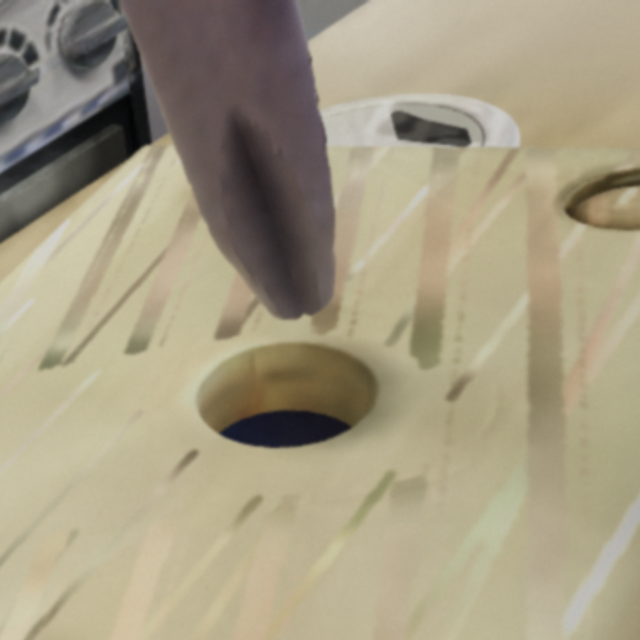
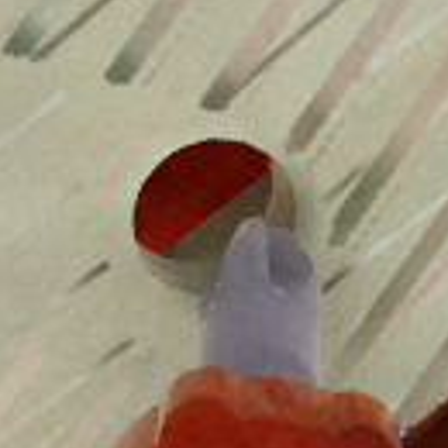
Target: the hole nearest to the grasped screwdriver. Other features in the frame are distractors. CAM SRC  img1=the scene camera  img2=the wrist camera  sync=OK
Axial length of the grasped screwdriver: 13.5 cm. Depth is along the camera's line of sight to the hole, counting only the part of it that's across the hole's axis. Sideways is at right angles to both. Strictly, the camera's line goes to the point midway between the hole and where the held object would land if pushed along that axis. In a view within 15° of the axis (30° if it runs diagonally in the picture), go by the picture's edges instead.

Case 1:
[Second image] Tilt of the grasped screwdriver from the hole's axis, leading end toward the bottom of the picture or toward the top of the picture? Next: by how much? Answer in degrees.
1° up
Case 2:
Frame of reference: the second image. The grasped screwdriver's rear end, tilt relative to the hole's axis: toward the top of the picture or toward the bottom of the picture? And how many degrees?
1° down
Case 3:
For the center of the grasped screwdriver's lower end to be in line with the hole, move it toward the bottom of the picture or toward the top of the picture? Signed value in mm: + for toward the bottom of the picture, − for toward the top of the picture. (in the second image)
0.5
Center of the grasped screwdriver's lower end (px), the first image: (303,303)
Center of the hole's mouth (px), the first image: (282,391)
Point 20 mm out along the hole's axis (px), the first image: (278,198)
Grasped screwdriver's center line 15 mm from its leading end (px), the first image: (259,164)
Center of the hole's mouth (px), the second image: (214,218)
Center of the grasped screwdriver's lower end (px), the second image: (260,241)
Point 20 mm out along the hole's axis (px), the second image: (266,294)
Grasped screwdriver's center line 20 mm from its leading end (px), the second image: (260,330)
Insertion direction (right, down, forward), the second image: [-0.28, -0.26, 0.92]
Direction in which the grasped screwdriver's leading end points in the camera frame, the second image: [-0.05, -0.28, 0.96]
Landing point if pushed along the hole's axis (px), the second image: (238,210)
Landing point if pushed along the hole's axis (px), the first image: (302,379)
